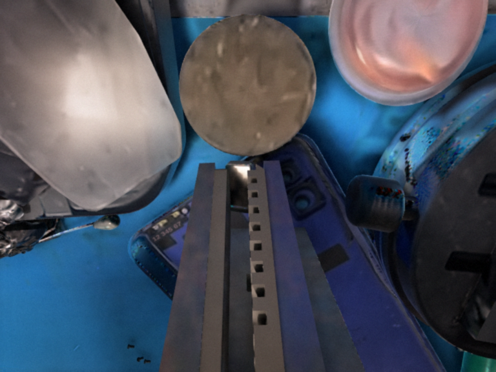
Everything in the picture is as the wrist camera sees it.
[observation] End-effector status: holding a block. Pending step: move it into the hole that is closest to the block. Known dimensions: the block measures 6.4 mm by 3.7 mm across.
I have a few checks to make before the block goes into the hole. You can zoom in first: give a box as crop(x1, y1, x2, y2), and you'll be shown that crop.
crop(160, 120, 360, 320)
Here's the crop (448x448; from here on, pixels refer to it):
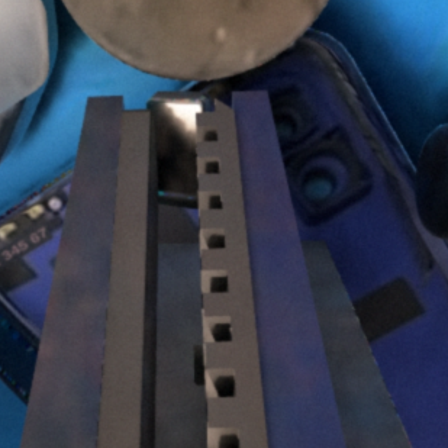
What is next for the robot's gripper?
Turn the block 13° counterclockwise, as seen from its back end. Shift the block 5.8 mm right and 1.9 mm farther from the camera. Then push it straight in.
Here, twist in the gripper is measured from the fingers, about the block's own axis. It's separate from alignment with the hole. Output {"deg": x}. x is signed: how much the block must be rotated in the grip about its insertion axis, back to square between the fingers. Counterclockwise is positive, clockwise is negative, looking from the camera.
{"deg": 13}
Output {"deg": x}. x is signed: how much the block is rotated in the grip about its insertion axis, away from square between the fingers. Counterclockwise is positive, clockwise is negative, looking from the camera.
{"deg": -13}
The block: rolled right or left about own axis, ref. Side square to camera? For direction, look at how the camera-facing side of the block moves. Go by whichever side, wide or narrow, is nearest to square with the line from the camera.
Left
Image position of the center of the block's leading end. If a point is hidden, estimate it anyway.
(182, 202)
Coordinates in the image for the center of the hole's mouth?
(233, 363)
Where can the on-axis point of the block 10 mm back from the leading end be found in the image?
(179, 118)
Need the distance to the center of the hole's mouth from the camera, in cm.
8.5 cm
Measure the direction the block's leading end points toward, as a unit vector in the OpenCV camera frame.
[0.02, 0.94, 0.34]
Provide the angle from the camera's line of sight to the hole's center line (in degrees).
50
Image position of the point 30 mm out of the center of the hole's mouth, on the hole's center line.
(232, 148)
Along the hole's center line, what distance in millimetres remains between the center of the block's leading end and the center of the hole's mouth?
24.3 mm
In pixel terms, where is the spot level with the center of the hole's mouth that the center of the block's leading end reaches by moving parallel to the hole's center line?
(188, 374)
